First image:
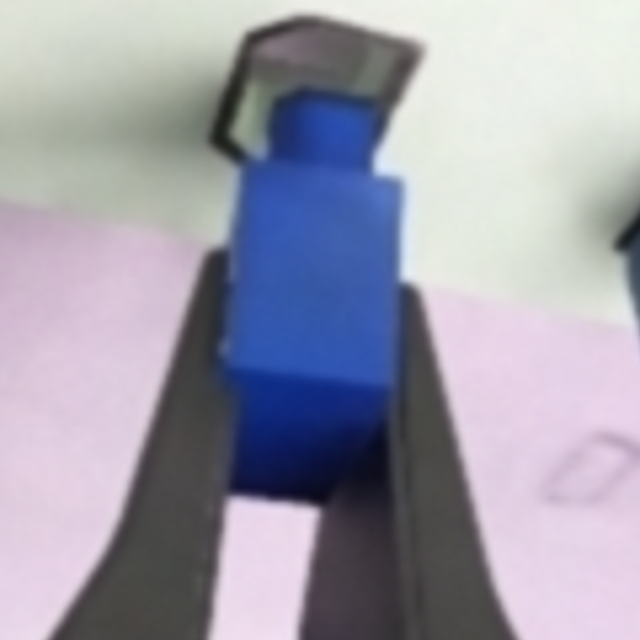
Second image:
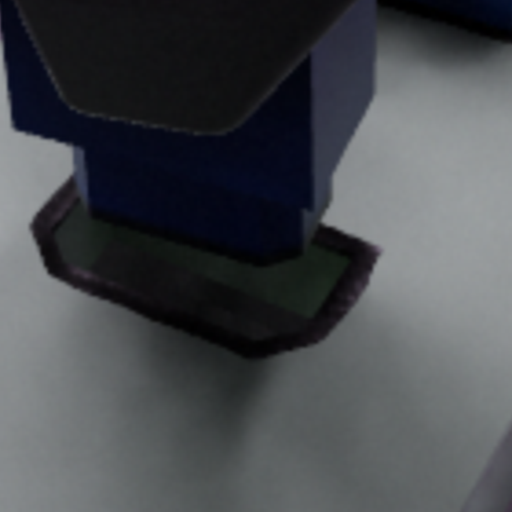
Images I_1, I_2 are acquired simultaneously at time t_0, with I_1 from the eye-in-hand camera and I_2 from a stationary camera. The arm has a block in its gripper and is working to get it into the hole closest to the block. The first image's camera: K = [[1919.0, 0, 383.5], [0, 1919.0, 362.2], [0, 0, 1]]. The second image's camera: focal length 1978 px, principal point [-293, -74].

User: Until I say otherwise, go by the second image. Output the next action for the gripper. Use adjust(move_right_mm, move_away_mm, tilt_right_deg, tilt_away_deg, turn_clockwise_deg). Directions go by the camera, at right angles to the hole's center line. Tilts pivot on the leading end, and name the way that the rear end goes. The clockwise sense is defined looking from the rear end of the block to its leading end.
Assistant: adjust(-0.4, -0.5, 1, -1, 6)
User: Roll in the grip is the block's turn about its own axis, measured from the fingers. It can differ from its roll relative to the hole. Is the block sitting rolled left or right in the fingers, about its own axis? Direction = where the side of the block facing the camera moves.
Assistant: right
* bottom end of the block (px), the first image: [310, 151]
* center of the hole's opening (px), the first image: [308, 106]
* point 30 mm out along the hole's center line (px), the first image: [274, 435]
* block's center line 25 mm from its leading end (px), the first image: [289, 426]
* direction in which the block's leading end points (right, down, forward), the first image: [0.04, -0.87, 0.49]
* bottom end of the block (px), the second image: [196, 205]
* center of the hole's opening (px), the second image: [191, 251]
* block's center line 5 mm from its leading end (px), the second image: [193, 152]
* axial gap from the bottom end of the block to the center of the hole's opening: 4 mm
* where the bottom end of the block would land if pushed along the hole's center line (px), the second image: [197, 247]
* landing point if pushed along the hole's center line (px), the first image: [315, 108]
